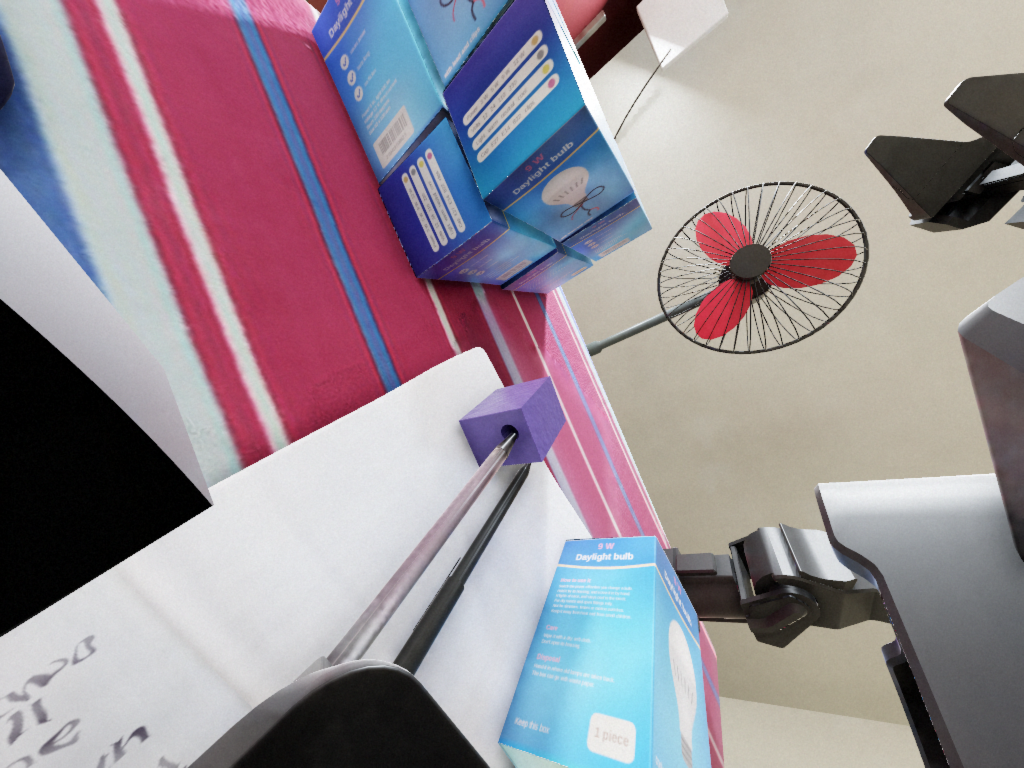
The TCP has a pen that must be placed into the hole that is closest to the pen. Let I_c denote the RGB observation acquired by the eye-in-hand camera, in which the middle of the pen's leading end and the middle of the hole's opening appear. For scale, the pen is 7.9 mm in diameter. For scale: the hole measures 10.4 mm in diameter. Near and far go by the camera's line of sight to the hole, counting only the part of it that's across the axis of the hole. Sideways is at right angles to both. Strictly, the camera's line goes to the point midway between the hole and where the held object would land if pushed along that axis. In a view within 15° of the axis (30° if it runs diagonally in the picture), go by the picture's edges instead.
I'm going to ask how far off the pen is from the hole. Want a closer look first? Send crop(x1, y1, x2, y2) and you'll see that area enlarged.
crop(460, 390, 560, 490)
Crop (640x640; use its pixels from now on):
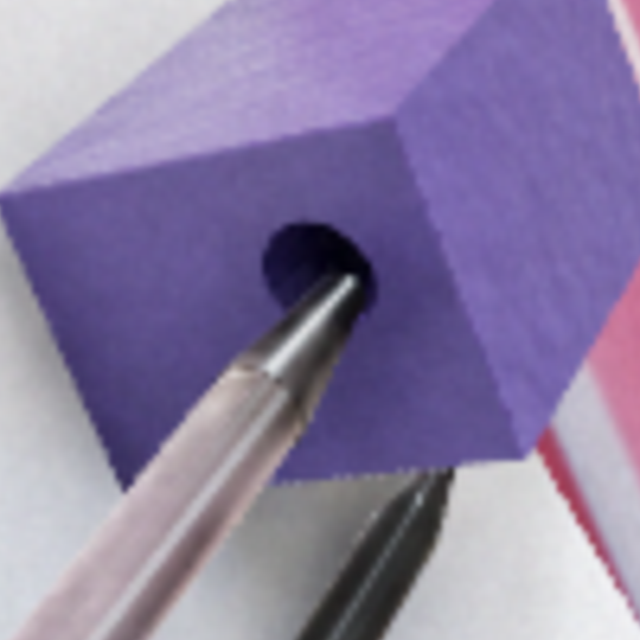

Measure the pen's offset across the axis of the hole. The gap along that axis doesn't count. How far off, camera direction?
2 mm too close to the camera.

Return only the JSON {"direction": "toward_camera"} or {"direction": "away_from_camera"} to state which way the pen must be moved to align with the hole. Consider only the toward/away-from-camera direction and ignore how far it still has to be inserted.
{"direction": "away_from_camera"}

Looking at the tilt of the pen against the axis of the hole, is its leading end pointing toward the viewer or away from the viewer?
Toward

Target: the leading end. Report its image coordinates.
(350, 287)

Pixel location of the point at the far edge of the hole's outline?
(288, 315)

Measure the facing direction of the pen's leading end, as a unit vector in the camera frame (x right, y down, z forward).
[0.42, -0.41, 0.81]

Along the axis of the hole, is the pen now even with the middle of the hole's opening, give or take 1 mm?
Yes

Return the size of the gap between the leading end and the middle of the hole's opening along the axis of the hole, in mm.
1

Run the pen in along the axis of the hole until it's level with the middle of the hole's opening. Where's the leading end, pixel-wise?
(354, 282)

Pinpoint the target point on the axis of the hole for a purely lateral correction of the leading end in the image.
(314, 282)
